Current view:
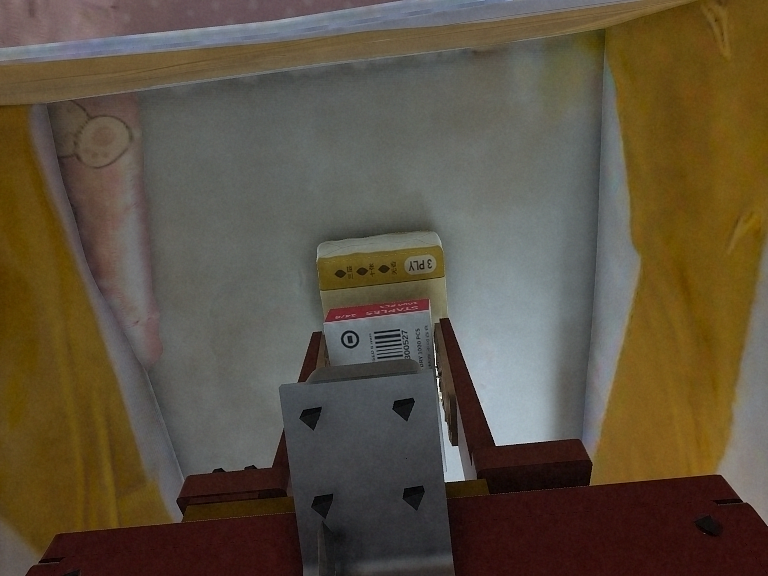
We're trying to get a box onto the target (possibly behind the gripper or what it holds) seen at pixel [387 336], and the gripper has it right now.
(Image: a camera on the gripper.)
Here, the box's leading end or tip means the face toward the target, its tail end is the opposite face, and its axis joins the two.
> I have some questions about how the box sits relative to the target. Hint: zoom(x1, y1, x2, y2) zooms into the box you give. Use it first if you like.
zoom(190, 140, 570, 520)
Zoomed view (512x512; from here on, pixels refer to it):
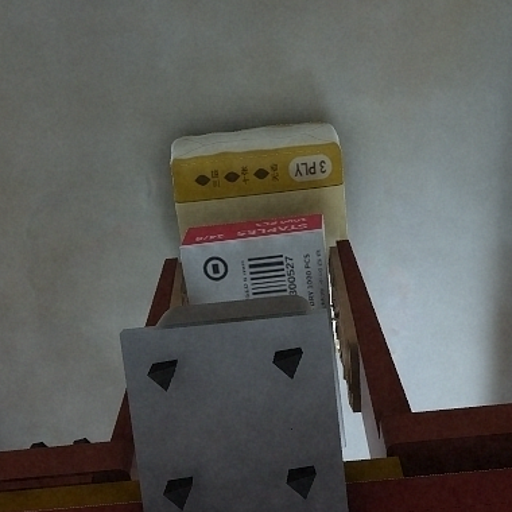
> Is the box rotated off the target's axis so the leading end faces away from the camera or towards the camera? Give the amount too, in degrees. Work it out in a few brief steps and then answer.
If it were straight, the box would be seen about 34° from end-on
It's seen about 30° from end-on
Its tail end leans 34 - 30 = 4° towards the camera, so its leading end points away from the camera
So: 4 deg away
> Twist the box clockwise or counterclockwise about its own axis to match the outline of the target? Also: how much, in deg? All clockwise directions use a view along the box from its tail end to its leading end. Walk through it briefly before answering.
Across its leading end, its midline runs from (204, 332) to (332, 320)
Matched to the target, that would run from (204, 332) to (332, 320)
So it's rolled about 0°
So: 0 deg
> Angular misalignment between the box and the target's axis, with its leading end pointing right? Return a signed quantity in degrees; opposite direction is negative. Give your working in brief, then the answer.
Leading end at (267, 326)
10 mm back along its center line: (268, 345)
If it were straight, that would be at (268, 347)
The difference has a component of 0.6 px left
At about 3.56 px/mm, that's 0.6 / 3.56 = 0.2 mm
Its tail end leans asin(0.2 / 10) = 1° that way, so its leading end points right
So: 1
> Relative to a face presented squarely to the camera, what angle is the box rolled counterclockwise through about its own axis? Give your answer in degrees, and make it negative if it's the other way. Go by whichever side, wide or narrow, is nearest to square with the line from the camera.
6
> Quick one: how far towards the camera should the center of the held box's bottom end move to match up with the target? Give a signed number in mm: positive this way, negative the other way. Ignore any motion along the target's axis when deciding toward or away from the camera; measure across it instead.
10.6
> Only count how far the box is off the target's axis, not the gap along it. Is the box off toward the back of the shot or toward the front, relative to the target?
Toward the back
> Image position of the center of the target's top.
(265, 264)
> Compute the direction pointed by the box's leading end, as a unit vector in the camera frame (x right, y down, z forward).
[0.01, -0.32, 0.95]
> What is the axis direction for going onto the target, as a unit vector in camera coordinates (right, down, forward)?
[-0.01, -0.38, 0.92]
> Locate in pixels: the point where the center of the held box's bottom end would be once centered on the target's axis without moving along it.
(267, 295)
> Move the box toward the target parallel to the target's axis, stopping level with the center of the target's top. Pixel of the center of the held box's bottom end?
(266, 293)
